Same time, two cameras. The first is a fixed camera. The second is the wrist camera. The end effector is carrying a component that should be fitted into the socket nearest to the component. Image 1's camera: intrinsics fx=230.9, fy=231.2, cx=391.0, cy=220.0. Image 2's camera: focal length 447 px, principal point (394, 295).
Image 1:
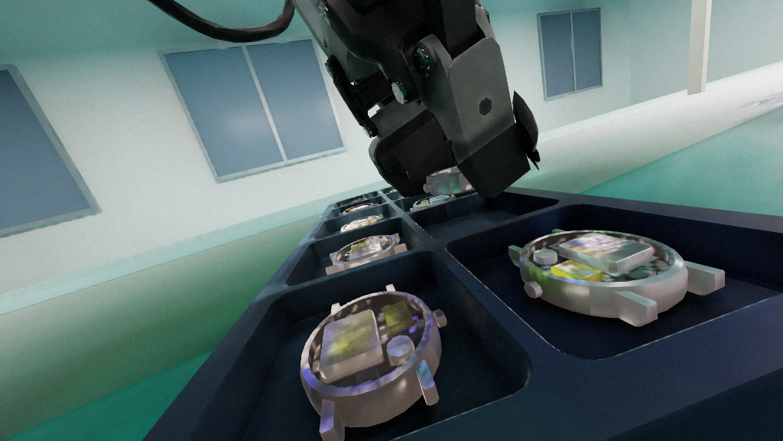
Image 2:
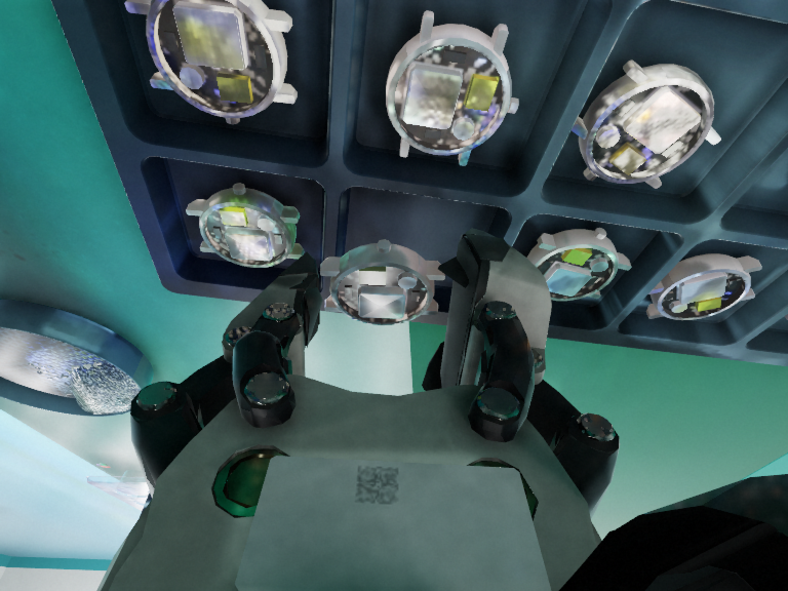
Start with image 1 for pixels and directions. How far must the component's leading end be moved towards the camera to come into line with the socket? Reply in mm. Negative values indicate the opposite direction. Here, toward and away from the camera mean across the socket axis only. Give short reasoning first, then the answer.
Image 1: leading end at (465, 186), socket at (470, 209)
Image 2: leading end at (382, 276), socket at (413, 259)
Let g be the gap along the axis, d the offset away from image 1's camera, and s the offset to the right in image 1
s ≈ -0.1 mm
In image 1 it looks 11.7 mm out along the axis: 0.96 g + 0.27 d = 11.7
In image 2 it looks -11.2 mm across the axis (right is positive): 0.82 d - 0.57 s = -11.2
Solving: g = 16.0 mm, d = -13.7 mm
Answer: -13.7
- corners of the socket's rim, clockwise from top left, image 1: (407, 214), (490, 189), (565, 201), (436, 241)
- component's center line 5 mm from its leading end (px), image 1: (463, 176)
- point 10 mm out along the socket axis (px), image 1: (467, 192)
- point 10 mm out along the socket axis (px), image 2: (413, 278)
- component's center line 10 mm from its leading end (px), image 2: (382, 297)
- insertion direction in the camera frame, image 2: [0.04, -0.78, 0.63]
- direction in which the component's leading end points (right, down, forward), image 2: [0.01, -0.78, 0.63]
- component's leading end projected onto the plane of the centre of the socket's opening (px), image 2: (384, 245)
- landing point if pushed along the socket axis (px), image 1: (471, 216)
